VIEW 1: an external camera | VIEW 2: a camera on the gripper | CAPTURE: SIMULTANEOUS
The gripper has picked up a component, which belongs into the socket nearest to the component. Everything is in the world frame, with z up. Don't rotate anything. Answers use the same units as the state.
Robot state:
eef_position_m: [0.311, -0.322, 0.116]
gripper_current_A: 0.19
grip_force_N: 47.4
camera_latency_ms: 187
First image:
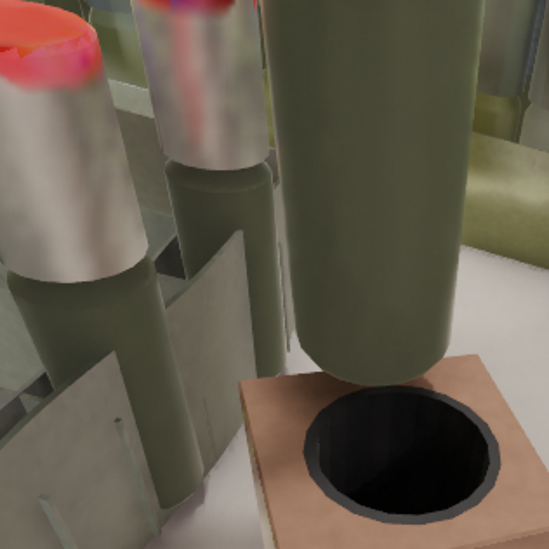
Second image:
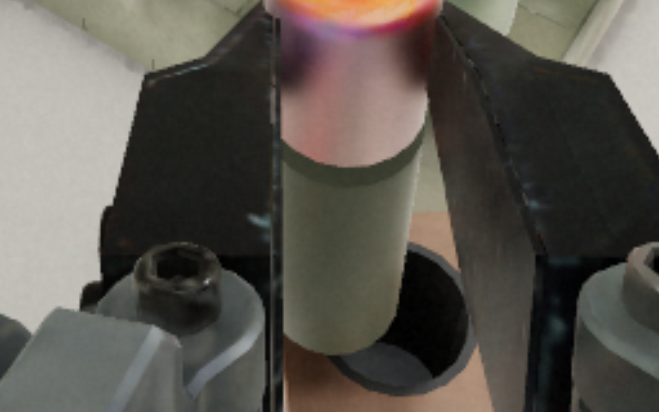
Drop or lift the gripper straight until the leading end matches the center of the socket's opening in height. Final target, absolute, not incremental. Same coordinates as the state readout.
[0.311, -0.322, 0.107]
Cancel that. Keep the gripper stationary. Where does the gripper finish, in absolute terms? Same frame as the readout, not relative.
[0.311, -0.322, 0.116]
